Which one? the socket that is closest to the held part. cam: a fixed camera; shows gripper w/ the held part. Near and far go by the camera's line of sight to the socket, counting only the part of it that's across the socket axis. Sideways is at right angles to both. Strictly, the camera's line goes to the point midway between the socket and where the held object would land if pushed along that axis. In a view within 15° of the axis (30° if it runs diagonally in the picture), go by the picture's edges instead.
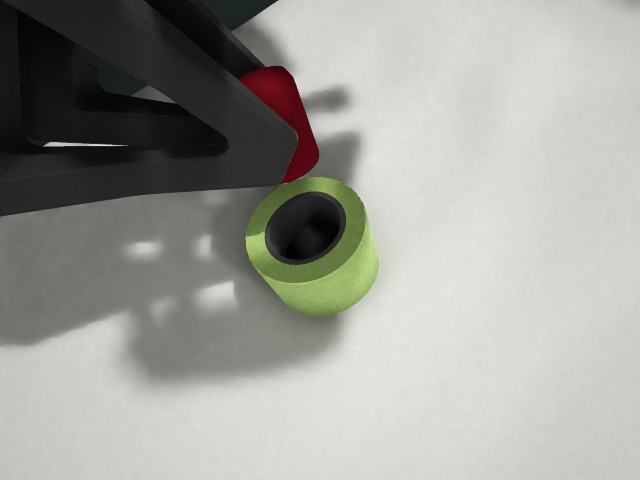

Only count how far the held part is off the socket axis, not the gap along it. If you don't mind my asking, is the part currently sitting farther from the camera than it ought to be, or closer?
farther
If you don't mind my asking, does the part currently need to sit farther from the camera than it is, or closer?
closer
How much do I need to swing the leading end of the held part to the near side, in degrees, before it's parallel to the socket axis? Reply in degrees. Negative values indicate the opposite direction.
-14
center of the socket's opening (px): (303,226)
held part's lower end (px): (288,164)
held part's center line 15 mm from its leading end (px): (269,114)
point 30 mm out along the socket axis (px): (265,155)
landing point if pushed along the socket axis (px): (303,195)
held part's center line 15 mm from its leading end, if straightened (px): (268,123)
